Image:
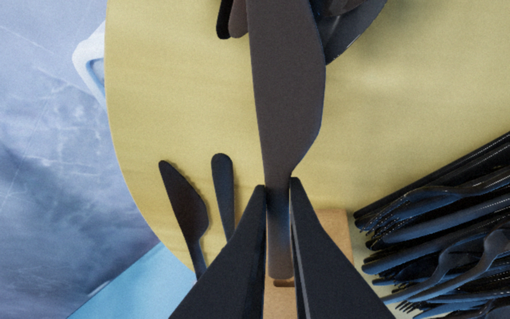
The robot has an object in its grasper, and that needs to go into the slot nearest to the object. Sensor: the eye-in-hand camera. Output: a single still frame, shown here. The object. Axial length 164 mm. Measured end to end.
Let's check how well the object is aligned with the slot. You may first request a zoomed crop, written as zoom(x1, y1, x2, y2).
zoom(220, 219, 320, 319)
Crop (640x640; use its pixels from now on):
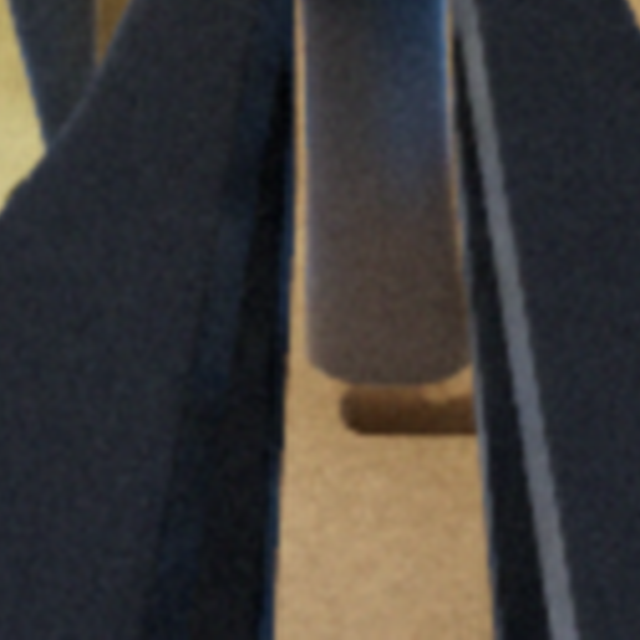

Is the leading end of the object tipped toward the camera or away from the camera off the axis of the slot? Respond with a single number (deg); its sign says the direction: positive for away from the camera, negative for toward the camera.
-3.9

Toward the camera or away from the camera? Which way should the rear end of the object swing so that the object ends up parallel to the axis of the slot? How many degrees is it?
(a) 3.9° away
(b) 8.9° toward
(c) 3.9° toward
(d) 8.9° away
c
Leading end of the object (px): [390, 363]
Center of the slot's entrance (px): [427, 408]
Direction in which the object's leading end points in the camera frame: [0.07, 0.69, 0.72]
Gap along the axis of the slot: 9 mm
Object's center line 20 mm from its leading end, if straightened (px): [386, 253]
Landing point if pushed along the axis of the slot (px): [392, 406]
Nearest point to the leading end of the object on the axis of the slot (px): [426, 366]
